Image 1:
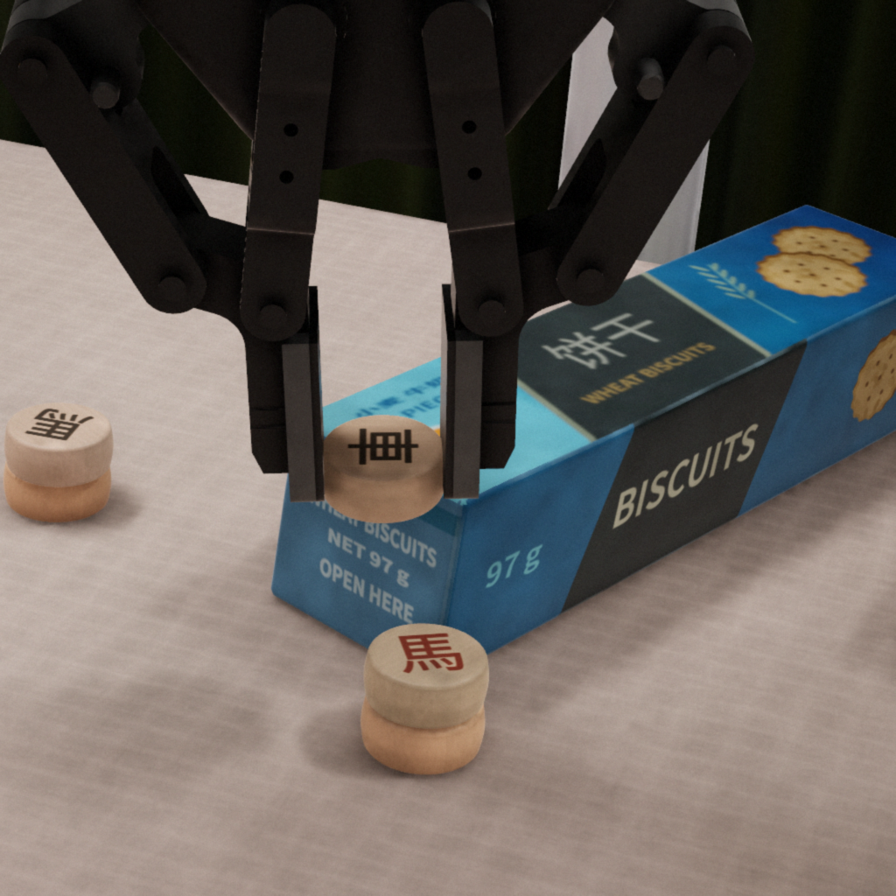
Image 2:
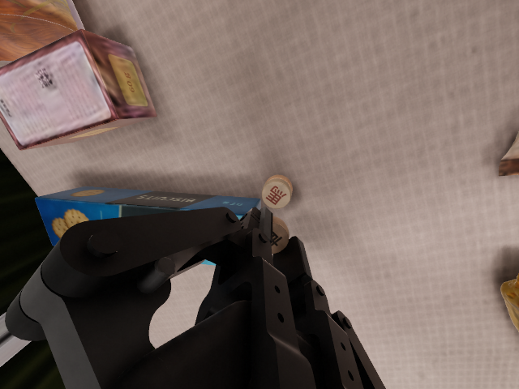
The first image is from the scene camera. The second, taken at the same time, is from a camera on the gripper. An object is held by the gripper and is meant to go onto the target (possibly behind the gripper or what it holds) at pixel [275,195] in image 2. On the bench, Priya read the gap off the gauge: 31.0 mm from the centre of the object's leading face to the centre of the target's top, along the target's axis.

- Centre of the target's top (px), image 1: (428, 653)
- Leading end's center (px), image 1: (383, 490)
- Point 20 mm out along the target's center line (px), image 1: (434, 567)
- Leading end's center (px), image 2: (270, 230)
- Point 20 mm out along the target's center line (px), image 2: (273, 205)
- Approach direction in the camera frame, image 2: [0.17, -0.35, 0.92]
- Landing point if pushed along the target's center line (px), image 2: (274, 212)
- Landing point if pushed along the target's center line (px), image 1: (374, 622)
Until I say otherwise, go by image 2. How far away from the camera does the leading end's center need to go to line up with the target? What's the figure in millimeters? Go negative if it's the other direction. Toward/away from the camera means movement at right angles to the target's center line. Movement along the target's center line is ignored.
-15
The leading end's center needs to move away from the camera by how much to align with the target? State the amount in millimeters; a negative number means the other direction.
-15
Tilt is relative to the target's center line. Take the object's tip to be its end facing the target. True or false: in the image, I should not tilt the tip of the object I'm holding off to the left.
True
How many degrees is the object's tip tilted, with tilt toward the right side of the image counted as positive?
-6.4°
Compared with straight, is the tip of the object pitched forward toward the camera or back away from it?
The tip is pitched back away from the camera.
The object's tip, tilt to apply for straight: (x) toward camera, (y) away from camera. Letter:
x
